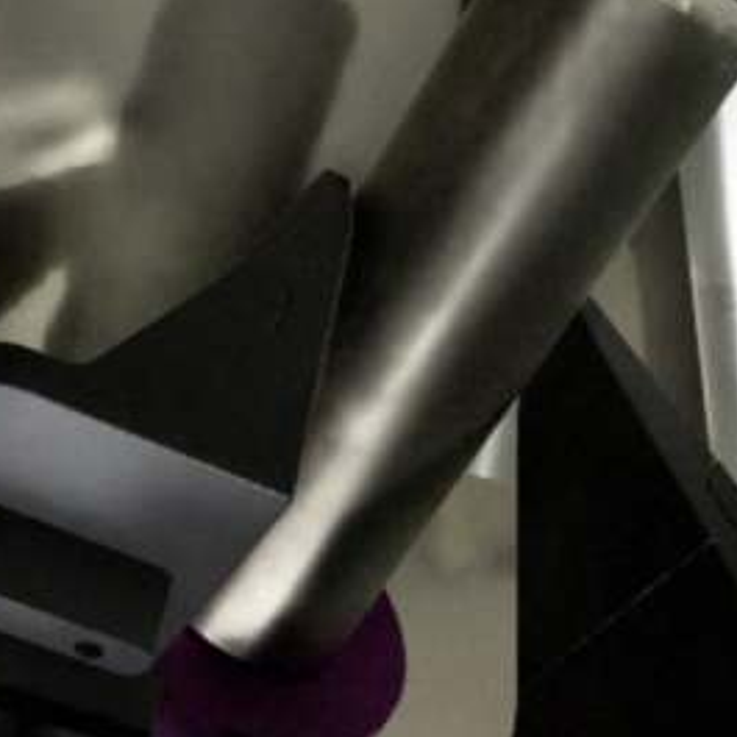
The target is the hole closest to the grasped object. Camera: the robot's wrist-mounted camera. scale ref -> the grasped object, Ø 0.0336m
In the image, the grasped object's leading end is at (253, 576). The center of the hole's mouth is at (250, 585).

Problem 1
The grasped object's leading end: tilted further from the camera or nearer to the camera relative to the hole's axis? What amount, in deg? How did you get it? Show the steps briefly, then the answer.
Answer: If it were straight, the grasped object would be seen about 54° from end-on
It's seen about 50° from end-on
Its back end leans 54 - 50 = 4° nearer to the camera, so its leading end points further from the camera
Final answer: further, 4°
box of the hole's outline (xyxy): [146, 501, 348, 683]
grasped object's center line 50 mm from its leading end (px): (415, 327)
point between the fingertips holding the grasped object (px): (458, 252)
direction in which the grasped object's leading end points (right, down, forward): [-0.49, 0.82, 0.30]
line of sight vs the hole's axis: 54°
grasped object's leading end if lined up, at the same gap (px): (254, 579)
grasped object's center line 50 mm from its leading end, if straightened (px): (418, 316)
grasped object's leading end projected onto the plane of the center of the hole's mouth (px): (249, 582)
